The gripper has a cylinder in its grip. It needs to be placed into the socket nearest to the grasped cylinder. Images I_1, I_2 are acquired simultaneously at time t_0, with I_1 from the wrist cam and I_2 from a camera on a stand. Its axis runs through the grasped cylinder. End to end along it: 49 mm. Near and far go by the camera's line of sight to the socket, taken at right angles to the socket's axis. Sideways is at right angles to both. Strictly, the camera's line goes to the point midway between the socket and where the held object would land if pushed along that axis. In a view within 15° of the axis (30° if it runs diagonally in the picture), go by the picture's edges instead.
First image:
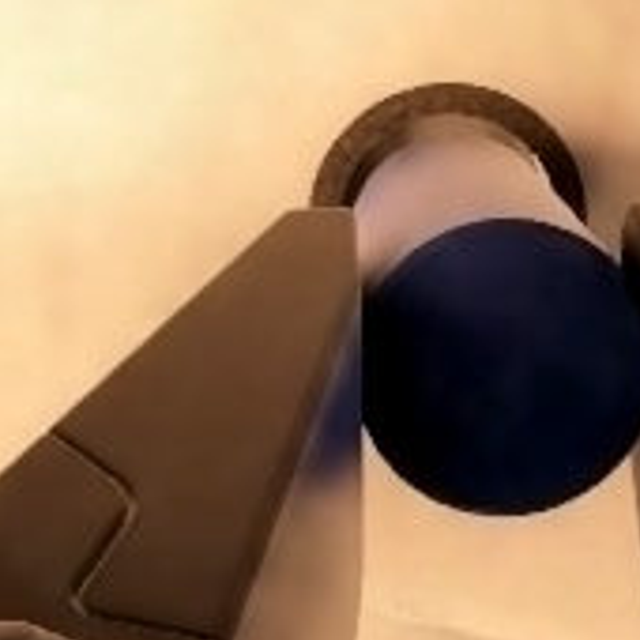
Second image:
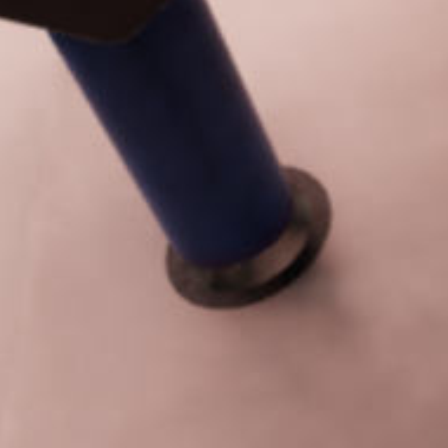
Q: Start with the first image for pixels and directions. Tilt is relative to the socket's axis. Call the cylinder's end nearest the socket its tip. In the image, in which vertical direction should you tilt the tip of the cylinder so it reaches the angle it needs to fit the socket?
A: Up
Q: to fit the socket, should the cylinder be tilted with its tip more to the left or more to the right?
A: left
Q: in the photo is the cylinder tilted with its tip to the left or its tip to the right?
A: right
